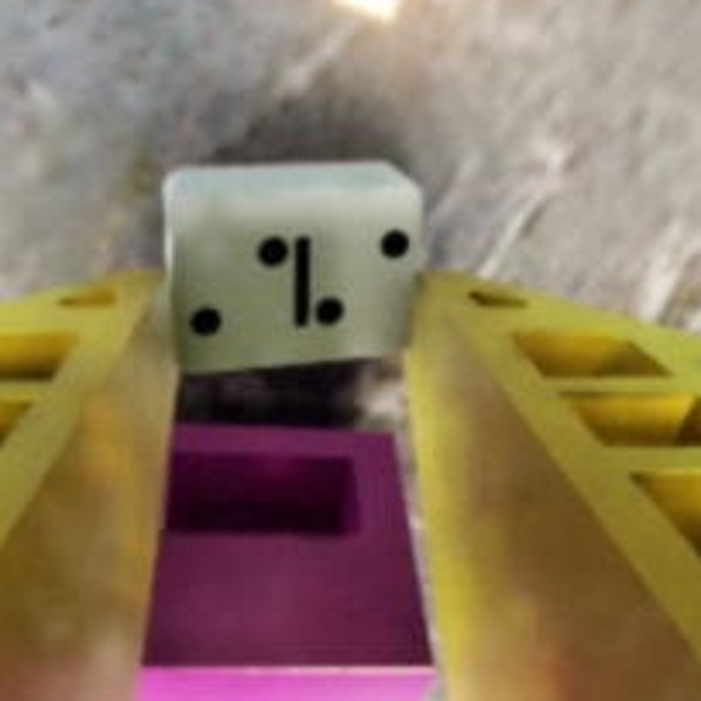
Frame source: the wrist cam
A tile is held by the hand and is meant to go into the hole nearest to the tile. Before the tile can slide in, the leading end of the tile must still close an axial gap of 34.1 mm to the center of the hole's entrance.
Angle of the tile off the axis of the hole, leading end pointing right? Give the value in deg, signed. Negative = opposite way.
+7.7
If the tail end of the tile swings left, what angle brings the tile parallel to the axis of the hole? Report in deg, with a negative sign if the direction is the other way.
-7.7
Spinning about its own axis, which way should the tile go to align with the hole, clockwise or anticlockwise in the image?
It should go clockwise.
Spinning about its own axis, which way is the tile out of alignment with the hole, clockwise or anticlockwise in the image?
It's out anticlockwise.
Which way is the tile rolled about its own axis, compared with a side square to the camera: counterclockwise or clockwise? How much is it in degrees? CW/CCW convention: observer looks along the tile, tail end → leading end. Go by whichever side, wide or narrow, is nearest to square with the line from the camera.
counterclockwise, 11.6 degrees
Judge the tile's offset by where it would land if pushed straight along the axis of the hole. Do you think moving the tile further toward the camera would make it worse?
Yes
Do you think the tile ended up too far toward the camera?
Yes
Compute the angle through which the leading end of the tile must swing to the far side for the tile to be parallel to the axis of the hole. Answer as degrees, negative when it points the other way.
+16.7
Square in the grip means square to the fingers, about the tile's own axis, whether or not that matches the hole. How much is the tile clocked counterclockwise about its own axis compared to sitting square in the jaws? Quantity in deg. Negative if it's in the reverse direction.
+10.6
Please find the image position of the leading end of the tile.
x=289, y=342
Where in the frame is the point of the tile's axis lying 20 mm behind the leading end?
x=291, y=189
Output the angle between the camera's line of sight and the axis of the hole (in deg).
35.0 degrees
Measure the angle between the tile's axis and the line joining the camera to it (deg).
62.7 degrees
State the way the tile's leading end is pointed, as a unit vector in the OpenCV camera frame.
[-0.03, 0.95, 0.32]
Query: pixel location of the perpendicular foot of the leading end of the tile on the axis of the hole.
x=288, y=332
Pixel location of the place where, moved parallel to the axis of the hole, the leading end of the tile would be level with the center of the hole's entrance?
x=263, y=502
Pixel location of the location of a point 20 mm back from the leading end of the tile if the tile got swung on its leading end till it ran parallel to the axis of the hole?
x=310, y=213
